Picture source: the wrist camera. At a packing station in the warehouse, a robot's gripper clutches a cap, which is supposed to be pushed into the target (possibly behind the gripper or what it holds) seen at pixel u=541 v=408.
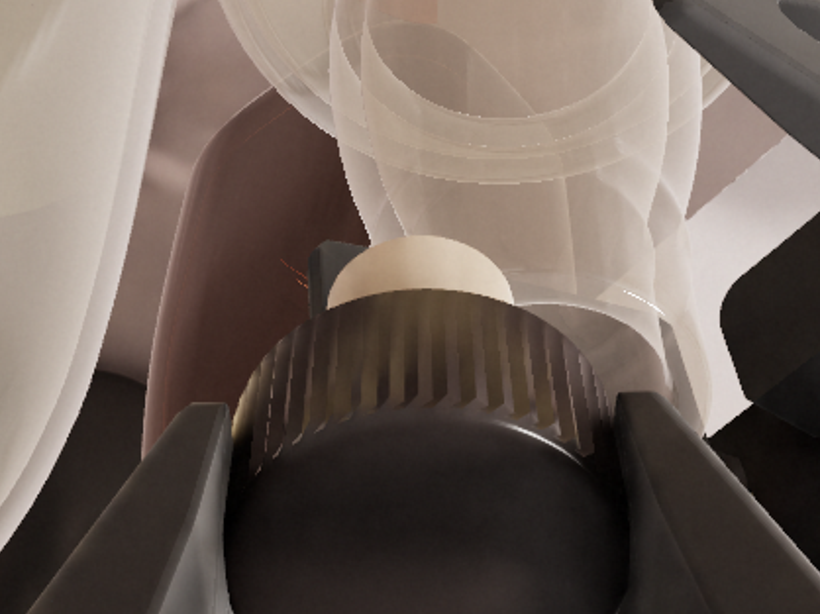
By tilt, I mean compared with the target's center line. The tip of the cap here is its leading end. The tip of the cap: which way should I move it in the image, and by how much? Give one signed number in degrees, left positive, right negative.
-2°
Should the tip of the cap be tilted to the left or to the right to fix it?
The tip should be tilted to the right.
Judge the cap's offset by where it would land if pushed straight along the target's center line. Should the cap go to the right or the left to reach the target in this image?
The right
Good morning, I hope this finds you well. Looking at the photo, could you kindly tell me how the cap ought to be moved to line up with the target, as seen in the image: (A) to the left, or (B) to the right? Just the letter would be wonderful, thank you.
B
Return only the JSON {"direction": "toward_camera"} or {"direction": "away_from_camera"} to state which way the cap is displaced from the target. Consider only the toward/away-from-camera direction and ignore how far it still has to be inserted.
{"direction": "toward_camera"}
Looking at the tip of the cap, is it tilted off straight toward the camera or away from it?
Away
